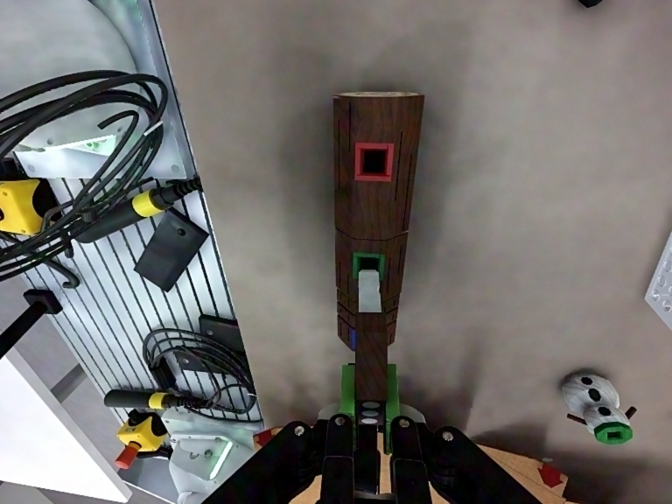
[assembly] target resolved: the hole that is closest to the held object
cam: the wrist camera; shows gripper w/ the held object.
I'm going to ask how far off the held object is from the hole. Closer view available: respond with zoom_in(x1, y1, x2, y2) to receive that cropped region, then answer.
zoom_in(290, 210, 430, 350)
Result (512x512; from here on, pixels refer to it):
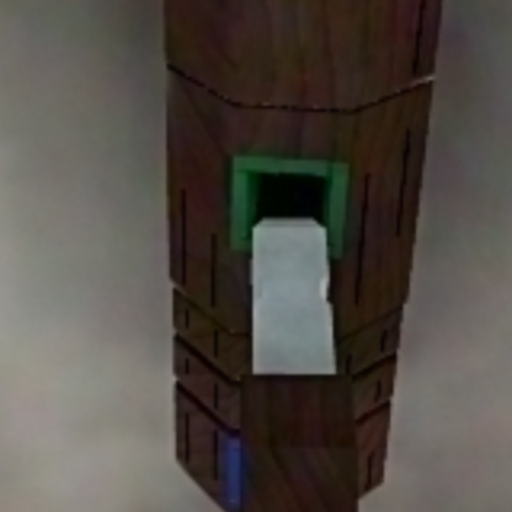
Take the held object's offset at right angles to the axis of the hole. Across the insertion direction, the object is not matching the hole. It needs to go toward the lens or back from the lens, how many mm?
Back from the lens, 4.6 mm.
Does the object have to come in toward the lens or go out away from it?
out
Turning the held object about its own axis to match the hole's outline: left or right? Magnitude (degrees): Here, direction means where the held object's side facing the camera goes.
Right, 1 deg
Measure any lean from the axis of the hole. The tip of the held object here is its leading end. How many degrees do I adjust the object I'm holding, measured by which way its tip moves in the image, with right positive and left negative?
6°
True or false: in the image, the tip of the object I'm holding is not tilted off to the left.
False
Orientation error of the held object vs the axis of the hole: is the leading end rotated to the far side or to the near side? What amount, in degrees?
Near side, 14 deg
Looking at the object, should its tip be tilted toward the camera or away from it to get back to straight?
away
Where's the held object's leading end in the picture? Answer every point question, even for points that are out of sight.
x=287, y=235
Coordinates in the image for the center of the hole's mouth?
x=287, y=207
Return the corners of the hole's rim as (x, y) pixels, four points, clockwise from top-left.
x=250, y=172, x=328, y=177, x=324, y=242, x=248, y=236
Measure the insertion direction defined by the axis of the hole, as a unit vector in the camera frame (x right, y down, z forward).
[0.15, -0.50, 0.85]
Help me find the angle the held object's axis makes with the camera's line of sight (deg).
49 deg
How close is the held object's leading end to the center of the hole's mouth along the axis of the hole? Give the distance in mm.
15.6 mm
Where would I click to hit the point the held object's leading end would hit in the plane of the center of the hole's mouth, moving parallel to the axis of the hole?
x=292, y=187
